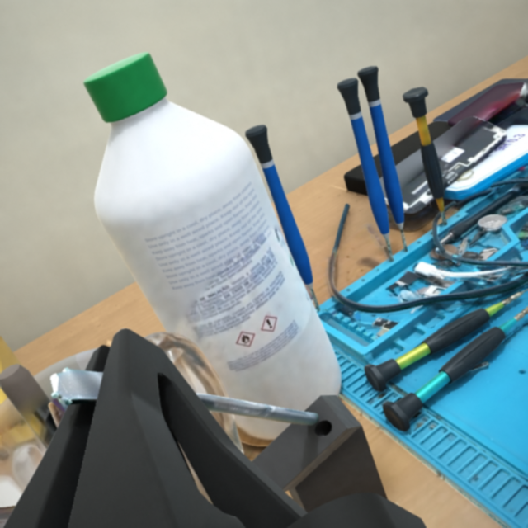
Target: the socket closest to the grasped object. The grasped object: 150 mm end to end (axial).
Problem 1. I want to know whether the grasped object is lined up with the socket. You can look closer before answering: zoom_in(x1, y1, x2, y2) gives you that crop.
zoom_in(270, 390, 370, 490)
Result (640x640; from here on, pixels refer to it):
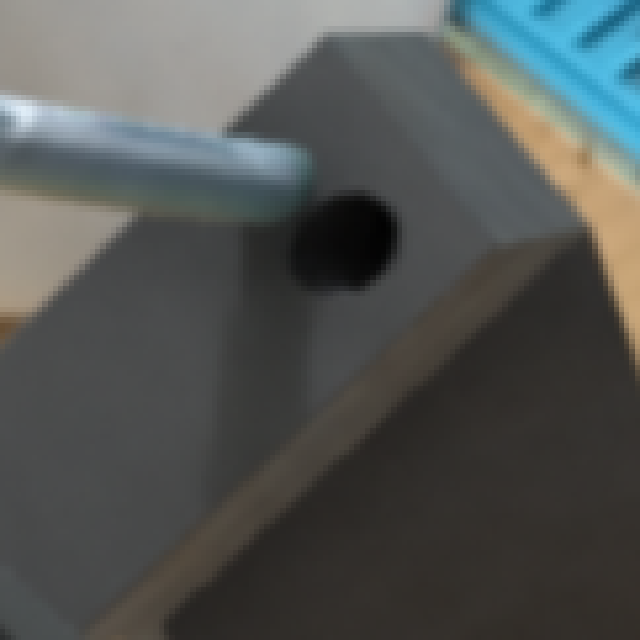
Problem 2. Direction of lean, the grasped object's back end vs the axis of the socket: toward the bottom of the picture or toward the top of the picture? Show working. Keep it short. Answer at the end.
Leading end at [285, 187]
30 mm back along its center line: [121, 158]
If it were straight, that would be at [114, 211]
The difference has a component of 50.7 px toward the top of the picture
At about 17.73 px/mm, that's 50.7 / 17.73 = 2.9 mm
Its back end leans asin(2.9 / 30) = 6° that way, so its leading end points toward the bottom of the picture
Final answer: Up
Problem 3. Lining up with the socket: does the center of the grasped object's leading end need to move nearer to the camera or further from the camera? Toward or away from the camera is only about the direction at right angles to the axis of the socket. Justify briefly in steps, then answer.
Leading end at [285, 187], socket at [343, 244]
Gap along the axis ≈ 0.4 mm
Pushed straight in, it lands at [287, 186]
Its miss has a component of 44.5 px further from the camera
Scale that way ≈ 14.3 px/mm
Offset = 44.5 / 14.3 = 3.1 mm
Final answer: Nearer
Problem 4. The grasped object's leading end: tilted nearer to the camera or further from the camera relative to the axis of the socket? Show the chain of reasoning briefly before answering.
Leading end at [285, 187]
30 mm back along its center line: [121, 158]
If it were straight, that would be at [114, 211]
The difference has a component of 13.9 px nearer to the camera
At about 15.75 px/mm, that's 13.9 / 15.75 = 0.9 mm
Its back end leans asin(0.9 / 30) = 2° that way, so its leading end points further from the camera
Final answer: Further
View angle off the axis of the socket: 19°
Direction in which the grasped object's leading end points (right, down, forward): [0.40, 0.31, 0.86]
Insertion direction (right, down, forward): [0.42, 0.21, 0.89]
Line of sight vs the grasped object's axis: 19°
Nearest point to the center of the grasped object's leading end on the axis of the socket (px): [341, 245]
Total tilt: 6°
